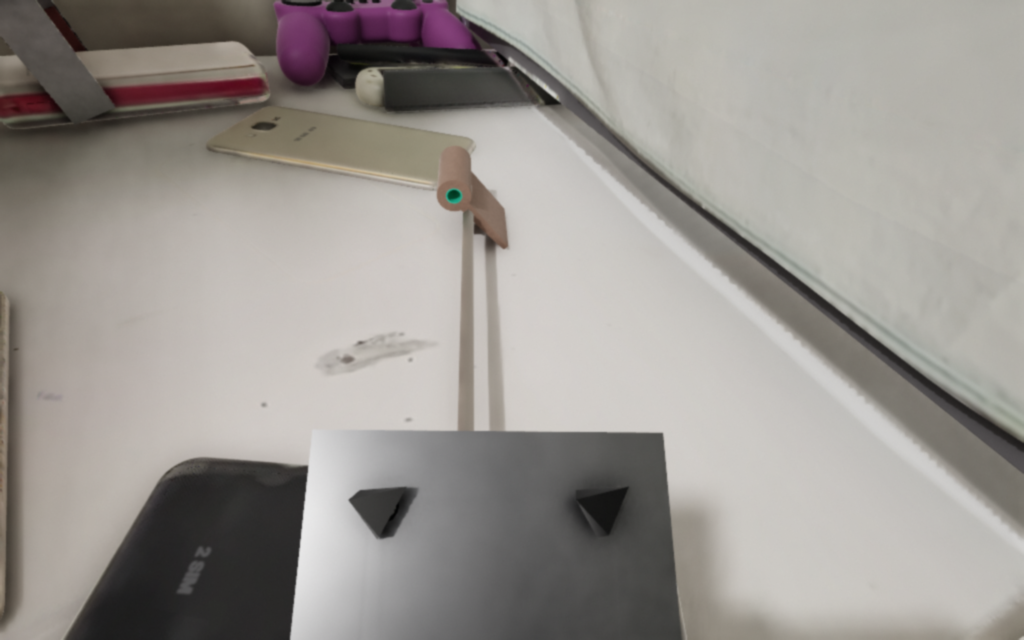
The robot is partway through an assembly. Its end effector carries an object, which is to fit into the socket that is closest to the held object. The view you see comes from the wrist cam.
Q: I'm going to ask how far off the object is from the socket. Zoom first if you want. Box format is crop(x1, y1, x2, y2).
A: crop(420, 170, 520, 270)
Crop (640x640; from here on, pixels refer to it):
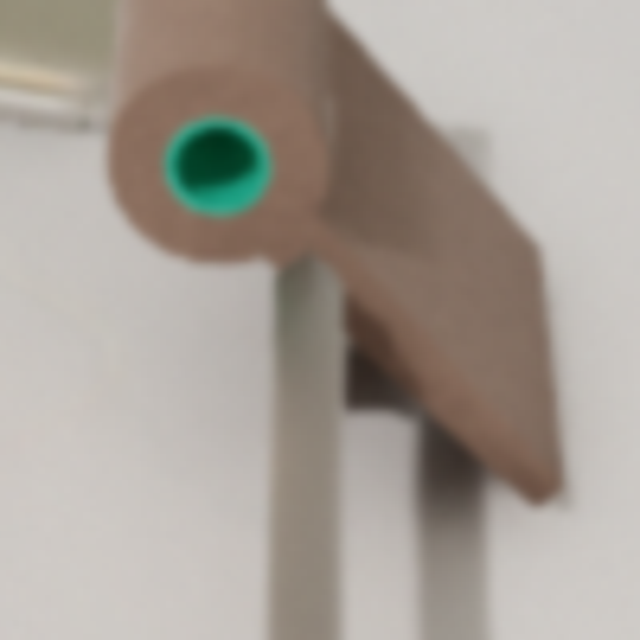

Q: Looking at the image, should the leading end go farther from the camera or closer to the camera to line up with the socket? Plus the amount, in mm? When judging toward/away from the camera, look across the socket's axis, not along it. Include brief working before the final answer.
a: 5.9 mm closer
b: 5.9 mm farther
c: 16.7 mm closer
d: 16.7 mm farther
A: Leading end at (308, 253), socket at (218, 166)
Gap along the axis ≈ 1.5 mm
Pushed straight in, it lands at (308, 243)
Its miss has a component of 73.7 px farther from the camera
Scale that way ≈ 12.53 px/mm
Offset = 73.7 / 12.53 = 5.9 mm
Answer: a

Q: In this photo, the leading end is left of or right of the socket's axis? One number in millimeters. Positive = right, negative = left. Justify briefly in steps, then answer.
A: Leading end at (308, 253), socket at (218, 166)
Gap along the axis ≈ 1.5 mm
Pushed straight in, it lands at (308, 243)
Its miss has a component of 91.3 px right
Scale that way ≈ 13.92 px/mm
Offset = 91.3 / 13.92 = 6.6 mm
Answer: +6.6

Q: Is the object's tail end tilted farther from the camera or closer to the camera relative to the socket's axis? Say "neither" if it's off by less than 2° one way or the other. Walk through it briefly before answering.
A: Leading end at (308, 253)
30 mm back along its center line: (306, 472)
If it were straight, that would be at (309, 472)
The difference has a component of 0.3 px farther from the camera
At about 12.99 px/mm, that's 0.3 / 12.99 = 0.0 mm
Its tail end leans asin(0.0 / 30) = 0° that way
Answer: neither
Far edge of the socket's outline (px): (217, 206)
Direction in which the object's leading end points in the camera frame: [-0.05, -0.63, 0.77]
